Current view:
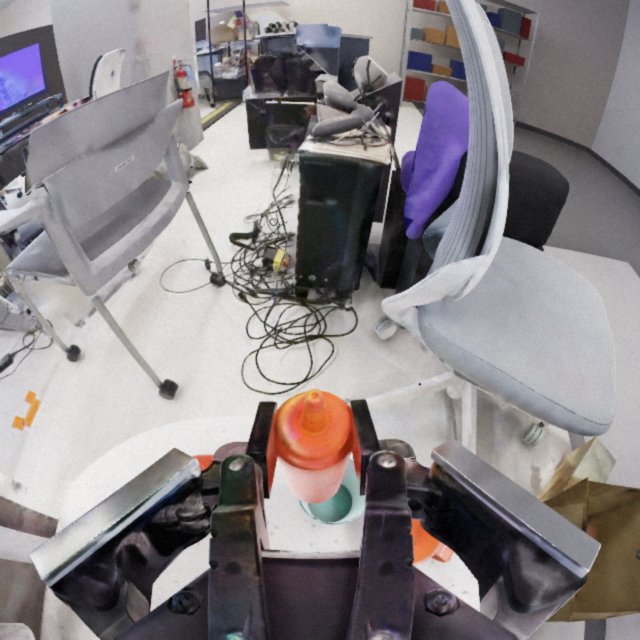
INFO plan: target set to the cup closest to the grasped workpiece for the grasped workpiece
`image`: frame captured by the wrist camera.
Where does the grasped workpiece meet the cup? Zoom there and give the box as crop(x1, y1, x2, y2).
crop(220, 360, 420, 560)
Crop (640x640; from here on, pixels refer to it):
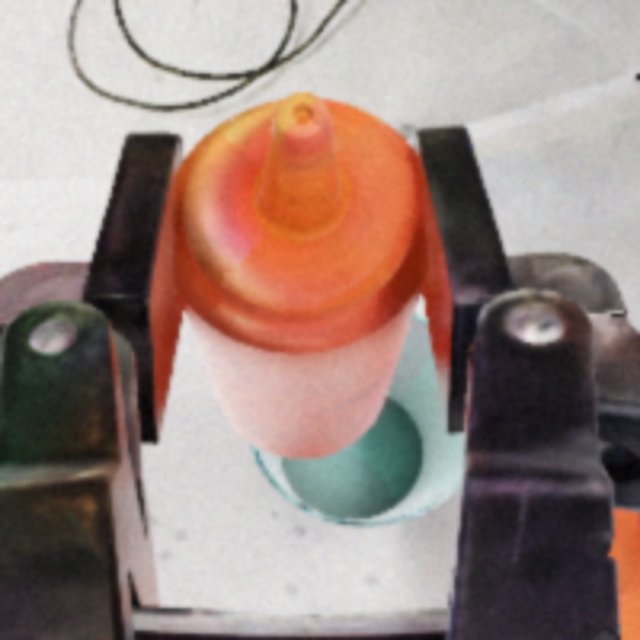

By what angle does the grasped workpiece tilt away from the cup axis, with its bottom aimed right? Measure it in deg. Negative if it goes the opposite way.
-1

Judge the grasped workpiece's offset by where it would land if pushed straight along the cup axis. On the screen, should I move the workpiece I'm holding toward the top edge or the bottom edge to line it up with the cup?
bottom
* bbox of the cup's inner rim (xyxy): [251, 308, 482, 521]

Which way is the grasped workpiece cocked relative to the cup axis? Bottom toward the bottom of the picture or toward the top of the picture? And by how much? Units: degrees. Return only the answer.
3° up
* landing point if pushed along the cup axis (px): (301, 381)
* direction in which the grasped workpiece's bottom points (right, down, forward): [-0.04, 0.61, 0.79]
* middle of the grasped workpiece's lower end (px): (301, 376)
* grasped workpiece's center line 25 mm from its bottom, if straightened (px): (302, 347)
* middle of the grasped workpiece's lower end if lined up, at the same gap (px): (369, 409)
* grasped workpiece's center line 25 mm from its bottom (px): (304, 354)
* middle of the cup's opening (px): (367, 413)
